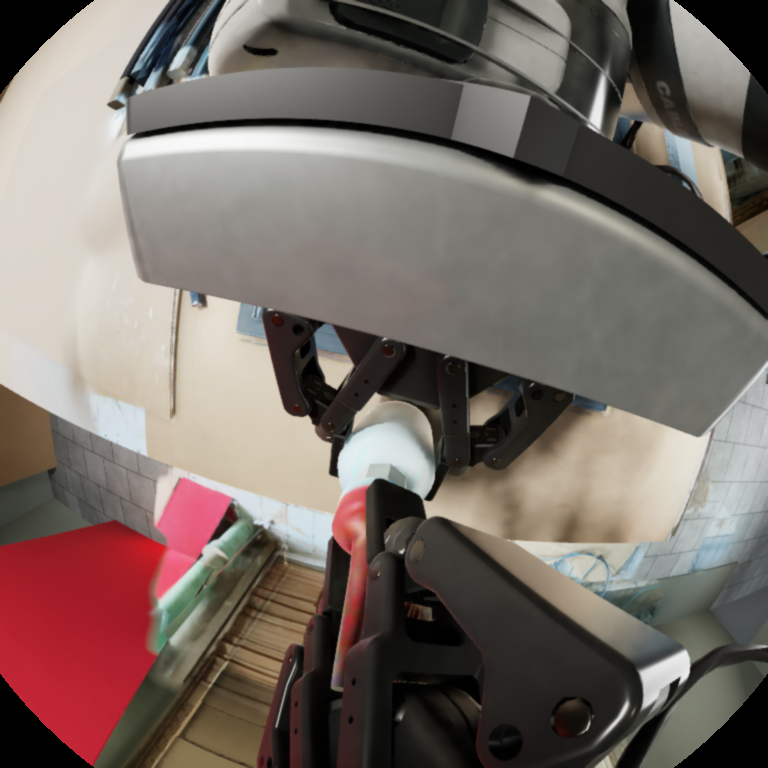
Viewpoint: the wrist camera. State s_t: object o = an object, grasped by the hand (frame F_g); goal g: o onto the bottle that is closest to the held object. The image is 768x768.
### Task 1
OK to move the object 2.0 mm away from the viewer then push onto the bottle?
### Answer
No. Swing the object's back end 8° toward the viewer, pivoting on its leading end. Then make that move, and push it straight on.
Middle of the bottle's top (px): (378, 501)
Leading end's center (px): (375, 506)
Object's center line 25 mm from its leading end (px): (367, 548)
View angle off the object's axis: 39°
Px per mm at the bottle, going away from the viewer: 1.9
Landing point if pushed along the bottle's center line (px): (377, 497)
